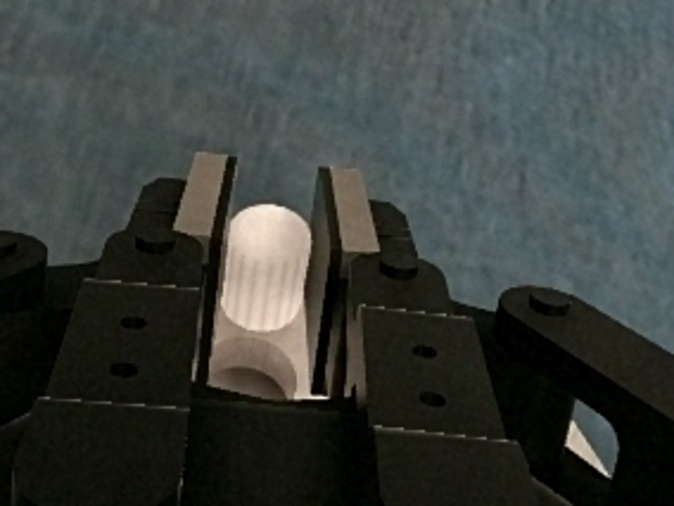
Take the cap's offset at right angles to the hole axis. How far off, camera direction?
3.8 mm too far from the camera.
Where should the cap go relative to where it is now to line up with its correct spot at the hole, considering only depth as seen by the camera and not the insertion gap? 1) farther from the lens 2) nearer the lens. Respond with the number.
2
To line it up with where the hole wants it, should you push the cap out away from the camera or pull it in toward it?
Pull in
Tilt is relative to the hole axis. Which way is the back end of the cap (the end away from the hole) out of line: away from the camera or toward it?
Away from the camera
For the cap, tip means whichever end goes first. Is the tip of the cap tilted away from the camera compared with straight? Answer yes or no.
no
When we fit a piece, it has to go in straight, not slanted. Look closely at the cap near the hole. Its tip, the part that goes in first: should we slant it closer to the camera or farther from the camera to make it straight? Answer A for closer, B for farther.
B
